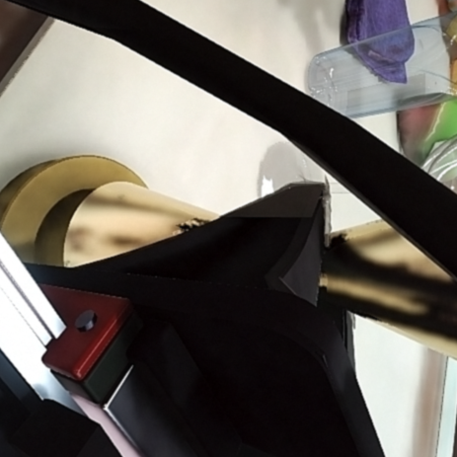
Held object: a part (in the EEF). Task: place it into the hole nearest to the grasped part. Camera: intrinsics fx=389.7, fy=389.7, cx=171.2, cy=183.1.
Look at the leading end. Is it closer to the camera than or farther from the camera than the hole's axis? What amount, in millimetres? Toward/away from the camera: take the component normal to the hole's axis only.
closer, 1.8 mm
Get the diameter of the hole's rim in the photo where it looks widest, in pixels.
126 px
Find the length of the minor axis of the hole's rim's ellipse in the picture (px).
107 px
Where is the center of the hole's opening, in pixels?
(93, 249)
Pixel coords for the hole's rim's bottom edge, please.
(80, 312)
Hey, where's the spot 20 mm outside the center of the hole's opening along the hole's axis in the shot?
(119, 254)
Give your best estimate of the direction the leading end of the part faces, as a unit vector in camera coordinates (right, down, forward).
[-0.74, 0.06, 0.67]
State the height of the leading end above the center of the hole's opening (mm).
24.6 mm
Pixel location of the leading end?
(123, 249)
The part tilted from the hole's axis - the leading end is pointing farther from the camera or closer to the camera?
closer
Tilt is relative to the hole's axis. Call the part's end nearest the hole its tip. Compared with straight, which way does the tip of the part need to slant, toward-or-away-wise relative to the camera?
Away from the camera
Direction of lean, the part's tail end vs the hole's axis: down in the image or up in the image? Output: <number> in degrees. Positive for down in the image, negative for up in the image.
-3
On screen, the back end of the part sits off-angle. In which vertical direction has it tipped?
Up
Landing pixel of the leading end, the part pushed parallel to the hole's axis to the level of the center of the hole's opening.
(90, 244)
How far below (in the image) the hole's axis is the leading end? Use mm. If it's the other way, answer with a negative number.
-2.0
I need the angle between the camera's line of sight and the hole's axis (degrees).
31°
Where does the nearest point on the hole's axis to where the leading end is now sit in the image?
(126, 255)
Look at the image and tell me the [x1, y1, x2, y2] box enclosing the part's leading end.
[63, 182, 169, 320]
